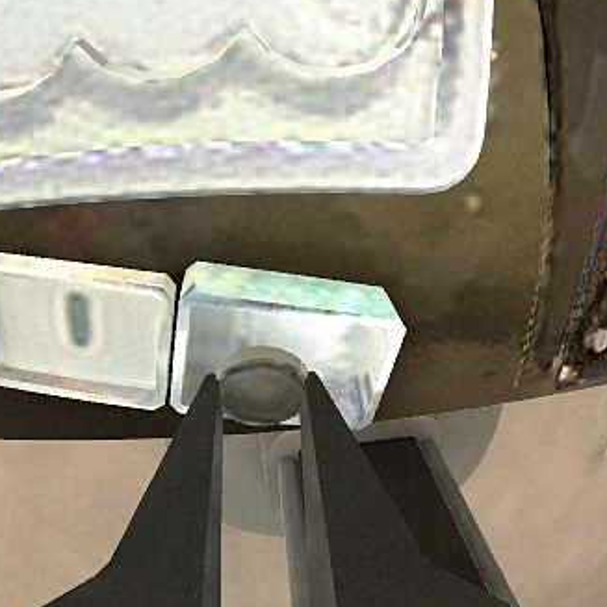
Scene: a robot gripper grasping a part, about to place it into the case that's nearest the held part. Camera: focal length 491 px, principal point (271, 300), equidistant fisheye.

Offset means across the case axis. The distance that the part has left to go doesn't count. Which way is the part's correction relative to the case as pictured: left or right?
Right
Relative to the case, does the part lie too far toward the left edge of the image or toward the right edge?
It lies too far toward the left edge.
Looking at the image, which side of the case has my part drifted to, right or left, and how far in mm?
Left, 3 mm
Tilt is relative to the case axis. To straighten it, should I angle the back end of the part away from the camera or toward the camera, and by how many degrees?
Toward the camera, 8 degrees
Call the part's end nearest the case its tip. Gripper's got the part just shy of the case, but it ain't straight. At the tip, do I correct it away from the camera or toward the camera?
Away
